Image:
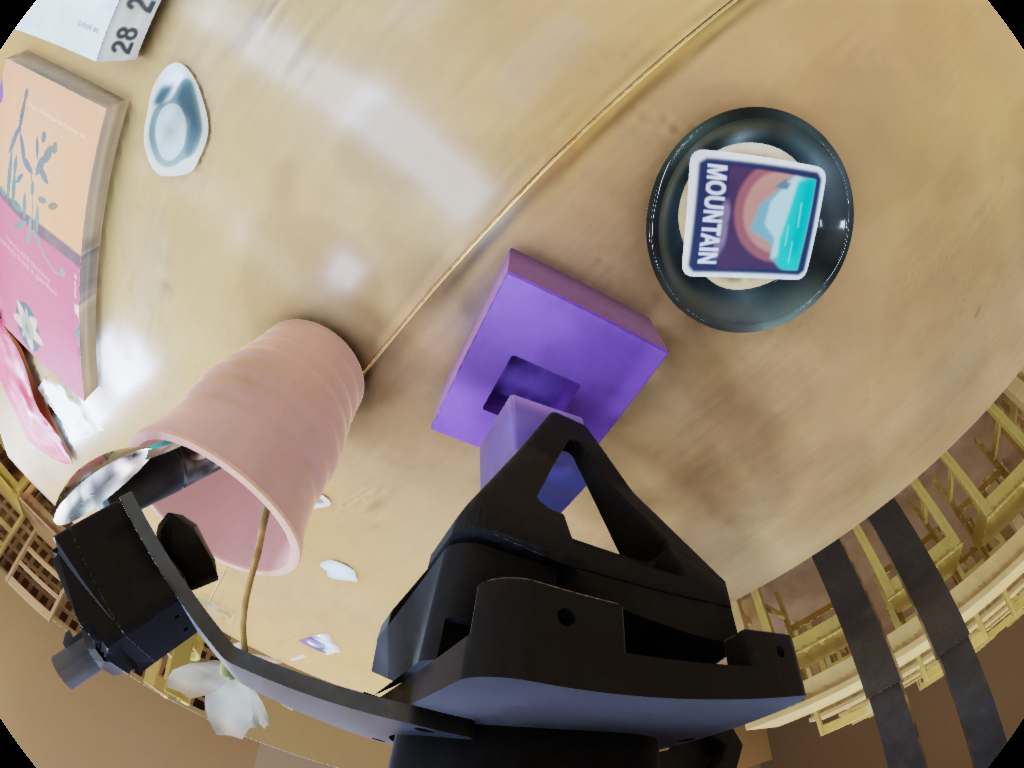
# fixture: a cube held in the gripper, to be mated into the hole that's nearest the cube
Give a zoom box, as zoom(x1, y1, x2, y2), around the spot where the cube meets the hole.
zoom(430, 270, 610, 450)
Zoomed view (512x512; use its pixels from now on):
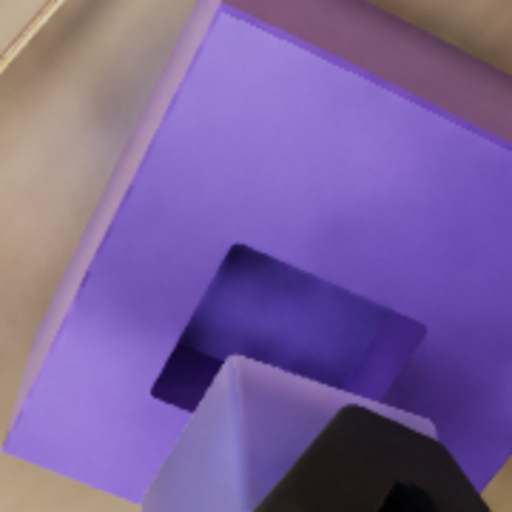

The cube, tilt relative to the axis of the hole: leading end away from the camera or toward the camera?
Toward

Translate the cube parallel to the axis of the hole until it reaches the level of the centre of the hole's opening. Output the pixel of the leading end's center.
(284, 362)

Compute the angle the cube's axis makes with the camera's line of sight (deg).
45 degrees

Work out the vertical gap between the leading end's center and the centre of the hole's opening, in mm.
22 mm

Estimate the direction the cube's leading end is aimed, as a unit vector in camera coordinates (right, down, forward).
[-0.07, -0.61, 0.79]

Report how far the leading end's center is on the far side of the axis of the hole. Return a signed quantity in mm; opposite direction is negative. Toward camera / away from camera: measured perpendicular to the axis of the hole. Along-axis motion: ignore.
0

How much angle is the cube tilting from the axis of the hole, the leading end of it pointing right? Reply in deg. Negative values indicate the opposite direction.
-5

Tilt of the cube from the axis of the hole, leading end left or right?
Left

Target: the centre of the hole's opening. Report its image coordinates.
(286, 362)

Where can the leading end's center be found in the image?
(284, 459)
